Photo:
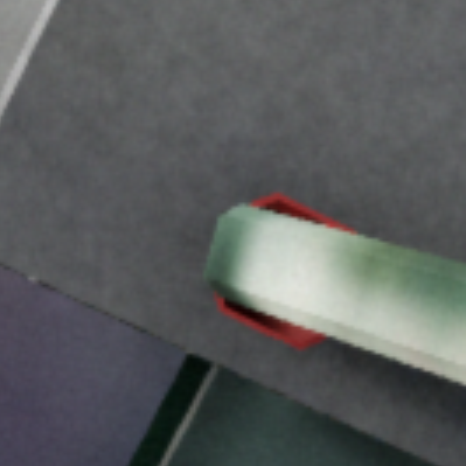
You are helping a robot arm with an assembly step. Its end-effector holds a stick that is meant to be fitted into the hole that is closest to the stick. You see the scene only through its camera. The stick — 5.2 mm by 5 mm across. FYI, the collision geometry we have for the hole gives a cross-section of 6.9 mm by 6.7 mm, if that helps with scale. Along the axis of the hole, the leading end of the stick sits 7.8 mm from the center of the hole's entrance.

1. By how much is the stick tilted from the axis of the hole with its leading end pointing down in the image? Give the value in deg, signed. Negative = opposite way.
1.2
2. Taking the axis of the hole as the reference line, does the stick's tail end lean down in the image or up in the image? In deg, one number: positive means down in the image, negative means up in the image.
-1.2
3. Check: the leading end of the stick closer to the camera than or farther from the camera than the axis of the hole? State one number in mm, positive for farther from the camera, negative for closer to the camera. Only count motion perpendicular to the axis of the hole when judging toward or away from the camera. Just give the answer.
-5.0
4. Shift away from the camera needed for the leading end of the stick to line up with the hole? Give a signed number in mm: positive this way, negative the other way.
5.0
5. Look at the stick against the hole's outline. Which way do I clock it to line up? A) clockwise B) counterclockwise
A
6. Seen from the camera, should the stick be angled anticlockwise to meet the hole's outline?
No
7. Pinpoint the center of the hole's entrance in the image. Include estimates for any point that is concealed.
(289, 271)
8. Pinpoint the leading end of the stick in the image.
(256, 256)
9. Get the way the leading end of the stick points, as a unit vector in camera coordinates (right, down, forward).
[-0.46, -0.09, 0.88]
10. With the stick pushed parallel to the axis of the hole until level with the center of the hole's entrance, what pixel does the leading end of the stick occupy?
(210, 239)
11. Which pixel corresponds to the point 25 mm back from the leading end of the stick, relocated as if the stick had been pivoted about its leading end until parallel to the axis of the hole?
(437, 324)
